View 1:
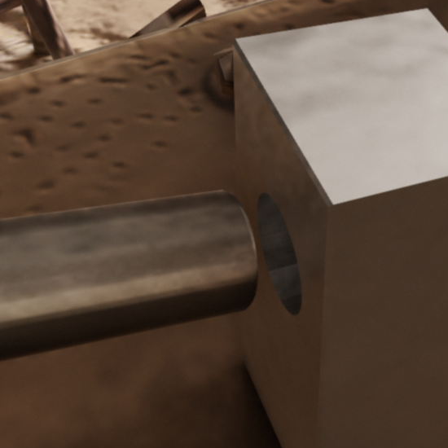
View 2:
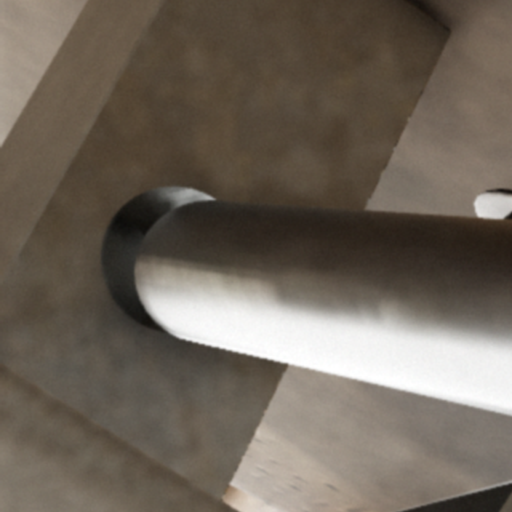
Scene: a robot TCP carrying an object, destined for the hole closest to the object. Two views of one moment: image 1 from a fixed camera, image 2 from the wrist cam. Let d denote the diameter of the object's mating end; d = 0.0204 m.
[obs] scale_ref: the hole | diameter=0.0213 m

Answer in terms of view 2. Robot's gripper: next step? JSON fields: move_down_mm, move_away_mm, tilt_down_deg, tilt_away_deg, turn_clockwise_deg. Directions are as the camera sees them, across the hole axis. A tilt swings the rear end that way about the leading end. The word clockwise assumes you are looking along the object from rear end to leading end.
{"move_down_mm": -2.4, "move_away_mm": -1.1, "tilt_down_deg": -6, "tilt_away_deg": 7, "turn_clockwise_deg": 0}

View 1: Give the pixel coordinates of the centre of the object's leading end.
[234, 250]

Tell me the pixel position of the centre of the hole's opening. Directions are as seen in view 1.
[278, 254]

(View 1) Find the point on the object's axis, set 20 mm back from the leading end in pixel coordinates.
[107, 271]

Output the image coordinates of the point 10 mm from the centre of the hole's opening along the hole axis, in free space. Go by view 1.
[218, 270]

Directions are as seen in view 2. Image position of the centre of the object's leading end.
[208, 271]

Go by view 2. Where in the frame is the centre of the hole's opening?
[177, 259]

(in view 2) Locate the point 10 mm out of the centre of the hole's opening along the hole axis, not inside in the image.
[208, 253]

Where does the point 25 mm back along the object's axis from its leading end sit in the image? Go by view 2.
[272, 280]

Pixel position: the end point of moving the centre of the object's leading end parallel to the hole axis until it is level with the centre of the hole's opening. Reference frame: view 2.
[188, 274]

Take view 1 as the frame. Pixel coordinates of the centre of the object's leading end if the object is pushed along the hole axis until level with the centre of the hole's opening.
[273, 239]

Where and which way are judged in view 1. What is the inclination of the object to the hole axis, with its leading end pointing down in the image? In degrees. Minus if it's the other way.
+5

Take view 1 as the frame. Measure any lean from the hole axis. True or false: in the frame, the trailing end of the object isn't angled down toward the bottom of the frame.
True
